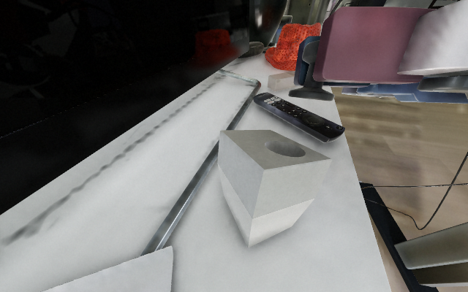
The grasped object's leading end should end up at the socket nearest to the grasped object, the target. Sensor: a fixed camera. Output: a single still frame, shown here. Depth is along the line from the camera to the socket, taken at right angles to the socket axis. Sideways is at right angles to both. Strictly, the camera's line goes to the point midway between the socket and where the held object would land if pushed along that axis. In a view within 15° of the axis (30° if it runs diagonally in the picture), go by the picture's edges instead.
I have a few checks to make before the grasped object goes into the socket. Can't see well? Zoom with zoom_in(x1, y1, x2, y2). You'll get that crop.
zoom_in(260, 50, 380, 170)
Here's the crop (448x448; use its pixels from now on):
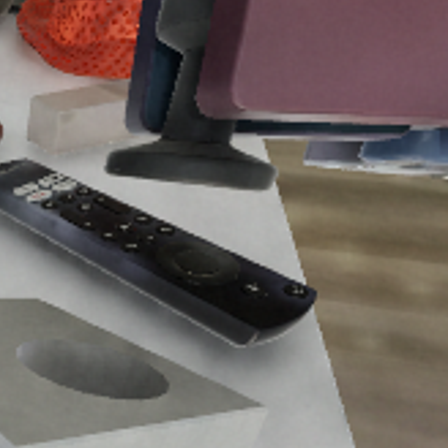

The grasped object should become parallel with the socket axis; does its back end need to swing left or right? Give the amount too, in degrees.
1° right

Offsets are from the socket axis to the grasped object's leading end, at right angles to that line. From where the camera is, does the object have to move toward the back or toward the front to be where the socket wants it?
front

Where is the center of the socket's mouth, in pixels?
(89, 365)

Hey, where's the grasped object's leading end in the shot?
(181, 183)

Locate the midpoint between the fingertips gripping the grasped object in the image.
(183, 25)

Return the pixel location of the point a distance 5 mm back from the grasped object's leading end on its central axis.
(193, 143)

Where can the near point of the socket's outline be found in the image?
(79, 391)

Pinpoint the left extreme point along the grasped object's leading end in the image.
(103, 174)

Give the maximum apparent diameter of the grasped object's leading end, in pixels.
167

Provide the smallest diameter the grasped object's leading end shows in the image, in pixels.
2

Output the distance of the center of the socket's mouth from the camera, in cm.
8.0 cm

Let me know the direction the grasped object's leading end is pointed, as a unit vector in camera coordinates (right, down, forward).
[-0.11, 0.92, 0.37]

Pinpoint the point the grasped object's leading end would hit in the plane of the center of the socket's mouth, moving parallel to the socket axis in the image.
(125, 364)

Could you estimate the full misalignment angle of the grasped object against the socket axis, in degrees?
1
